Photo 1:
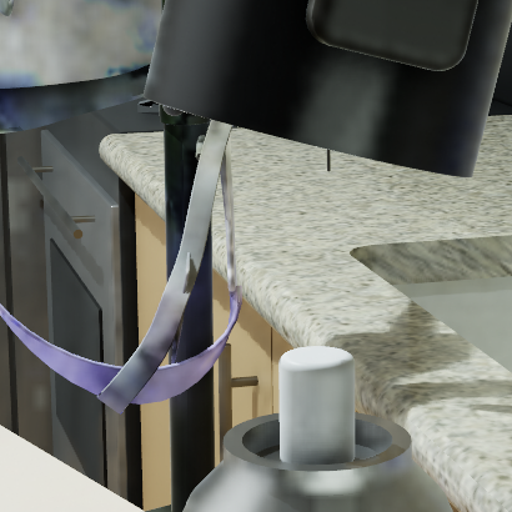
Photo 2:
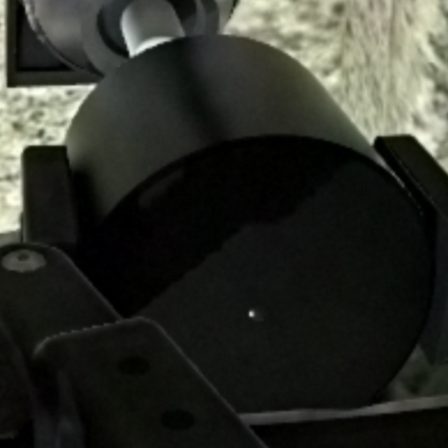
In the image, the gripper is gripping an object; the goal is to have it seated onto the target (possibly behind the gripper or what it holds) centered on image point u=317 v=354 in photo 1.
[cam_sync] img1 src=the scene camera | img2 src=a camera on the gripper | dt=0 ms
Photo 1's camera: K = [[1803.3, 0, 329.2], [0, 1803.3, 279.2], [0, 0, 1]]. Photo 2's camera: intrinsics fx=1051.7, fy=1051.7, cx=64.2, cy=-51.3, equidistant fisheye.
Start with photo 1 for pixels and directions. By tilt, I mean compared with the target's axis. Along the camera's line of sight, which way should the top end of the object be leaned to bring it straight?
Toward the camera
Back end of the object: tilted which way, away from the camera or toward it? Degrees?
Away from the camera, 7°
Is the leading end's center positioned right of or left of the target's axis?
Left
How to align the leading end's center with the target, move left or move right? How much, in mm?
1.4 mm right
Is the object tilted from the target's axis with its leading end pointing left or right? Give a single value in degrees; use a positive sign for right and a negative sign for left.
-14
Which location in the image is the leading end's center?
(307, 137)
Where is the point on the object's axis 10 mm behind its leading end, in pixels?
(323, 73)
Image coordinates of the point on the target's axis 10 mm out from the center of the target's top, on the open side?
(317, 292)
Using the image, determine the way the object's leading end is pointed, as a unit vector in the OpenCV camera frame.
[-0.24, 0.96, 0.12]
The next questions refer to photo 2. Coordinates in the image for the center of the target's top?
(163, 61)
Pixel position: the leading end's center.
(204, 174)
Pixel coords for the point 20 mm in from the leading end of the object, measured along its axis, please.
(225, 223)
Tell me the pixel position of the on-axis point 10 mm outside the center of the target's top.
(174, 89)
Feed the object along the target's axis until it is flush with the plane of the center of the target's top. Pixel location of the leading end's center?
(166, 68)
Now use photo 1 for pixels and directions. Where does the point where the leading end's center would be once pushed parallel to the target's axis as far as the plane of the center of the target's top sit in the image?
(308, 356)
